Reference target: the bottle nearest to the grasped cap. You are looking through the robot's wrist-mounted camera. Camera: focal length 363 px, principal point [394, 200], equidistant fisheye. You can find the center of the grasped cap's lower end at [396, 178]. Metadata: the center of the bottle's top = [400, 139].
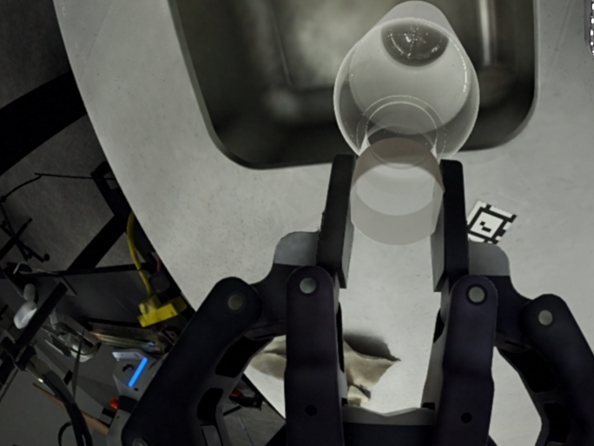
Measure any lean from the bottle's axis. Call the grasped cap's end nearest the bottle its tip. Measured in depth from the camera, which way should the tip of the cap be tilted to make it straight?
Toward the camera
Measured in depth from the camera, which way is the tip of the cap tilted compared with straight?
Away from the camera
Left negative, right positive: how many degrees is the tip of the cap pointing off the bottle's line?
-3.9°
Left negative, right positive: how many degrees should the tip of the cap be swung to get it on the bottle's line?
3.9°
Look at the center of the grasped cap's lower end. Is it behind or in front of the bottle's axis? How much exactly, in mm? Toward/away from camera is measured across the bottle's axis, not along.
5.8 mm behind
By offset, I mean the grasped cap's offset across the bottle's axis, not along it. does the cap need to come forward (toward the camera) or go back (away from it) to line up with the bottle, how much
forward, 5.8 mm
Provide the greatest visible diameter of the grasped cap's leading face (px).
88
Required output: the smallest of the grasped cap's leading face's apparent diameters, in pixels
77
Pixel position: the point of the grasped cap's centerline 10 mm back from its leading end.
[396, 194]
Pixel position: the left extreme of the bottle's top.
[356, 133]
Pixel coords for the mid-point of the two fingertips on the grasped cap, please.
[397, 173]
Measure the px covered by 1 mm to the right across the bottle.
2.7
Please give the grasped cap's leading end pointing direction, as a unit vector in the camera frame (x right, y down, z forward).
[0.00, -0.53, 0.85]
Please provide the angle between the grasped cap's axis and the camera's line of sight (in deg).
28.8
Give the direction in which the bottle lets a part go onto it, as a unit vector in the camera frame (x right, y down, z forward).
[0.08, -0.57, 0.82]
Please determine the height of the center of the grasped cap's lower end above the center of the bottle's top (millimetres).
18.4
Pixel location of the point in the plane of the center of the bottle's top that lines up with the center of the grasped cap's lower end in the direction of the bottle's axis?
[400, 153]
